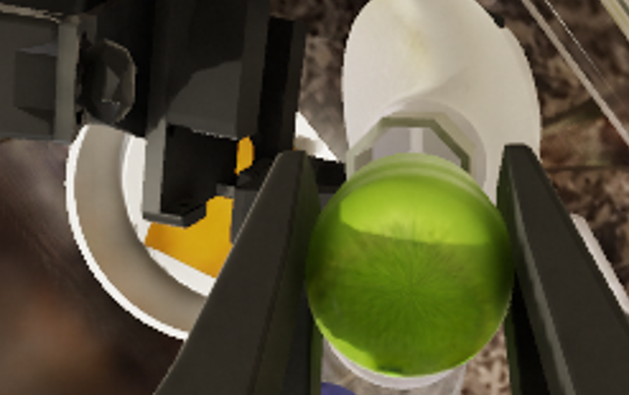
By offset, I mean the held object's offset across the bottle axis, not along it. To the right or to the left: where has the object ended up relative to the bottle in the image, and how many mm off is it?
To the right, 1.4 mm

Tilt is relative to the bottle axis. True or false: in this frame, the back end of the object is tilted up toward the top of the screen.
True

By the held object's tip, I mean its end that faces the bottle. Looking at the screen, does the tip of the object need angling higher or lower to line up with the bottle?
Higher

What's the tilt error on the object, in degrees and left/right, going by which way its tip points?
10° left

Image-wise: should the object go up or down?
Up
